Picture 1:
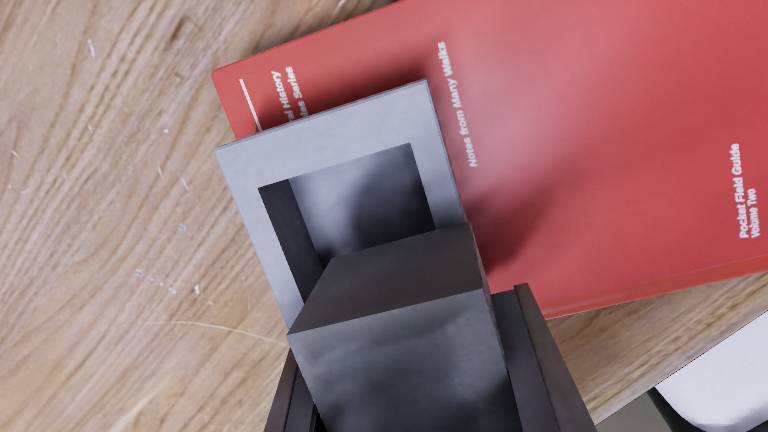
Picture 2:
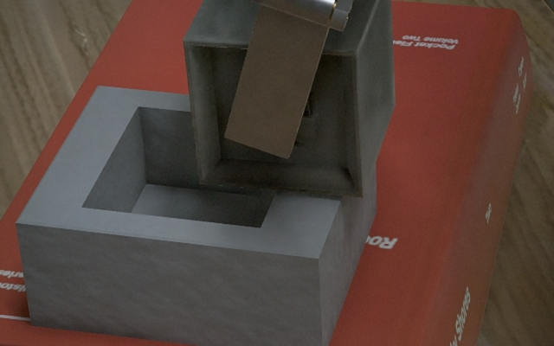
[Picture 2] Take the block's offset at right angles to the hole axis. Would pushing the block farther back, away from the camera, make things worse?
Yes
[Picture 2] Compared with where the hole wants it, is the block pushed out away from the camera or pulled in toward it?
Pushed out
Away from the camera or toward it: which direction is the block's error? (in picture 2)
Away from the camera.
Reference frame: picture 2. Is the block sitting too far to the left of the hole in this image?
No
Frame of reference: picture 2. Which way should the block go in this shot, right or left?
It should go left.
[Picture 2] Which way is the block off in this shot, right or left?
It's off to the right.
